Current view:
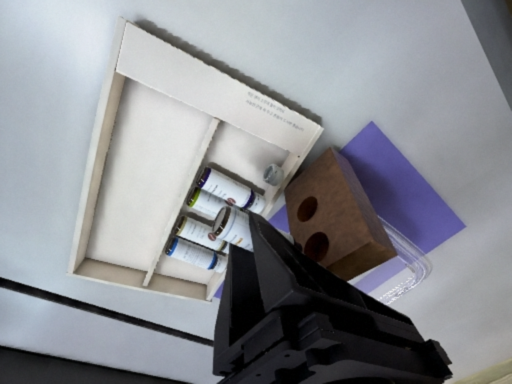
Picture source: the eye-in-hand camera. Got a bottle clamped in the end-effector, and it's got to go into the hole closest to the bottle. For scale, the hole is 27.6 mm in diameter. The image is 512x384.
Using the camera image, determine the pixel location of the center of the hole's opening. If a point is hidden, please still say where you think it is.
[315, 247]
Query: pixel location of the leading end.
[295, 253]
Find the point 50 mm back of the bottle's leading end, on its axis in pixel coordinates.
[242, 229]
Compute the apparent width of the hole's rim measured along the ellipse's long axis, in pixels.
33 px
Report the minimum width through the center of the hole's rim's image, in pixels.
23 px
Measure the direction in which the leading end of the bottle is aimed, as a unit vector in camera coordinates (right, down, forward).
[0.83, 0.43, 0.34]
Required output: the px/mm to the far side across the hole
0.8
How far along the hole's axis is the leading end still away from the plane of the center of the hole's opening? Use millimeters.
14.2 mm
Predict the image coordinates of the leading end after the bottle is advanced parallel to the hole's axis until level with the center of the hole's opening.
[307, 259]
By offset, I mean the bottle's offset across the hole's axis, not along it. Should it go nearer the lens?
Yes
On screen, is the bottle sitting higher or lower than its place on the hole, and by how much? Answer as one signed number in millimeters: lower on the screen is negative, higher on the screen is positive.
-11.6 mm
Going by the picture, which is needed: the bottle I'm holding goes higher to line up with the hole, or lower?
higher
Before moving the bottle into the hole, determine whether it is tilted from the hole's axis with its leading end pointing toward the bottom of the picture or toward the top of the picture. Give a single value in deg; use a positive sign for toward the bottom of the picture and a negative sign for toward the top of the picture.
-1
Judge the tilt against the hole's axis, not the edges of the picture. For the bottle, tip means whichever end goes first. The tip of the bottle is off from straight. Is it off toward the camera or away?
toward
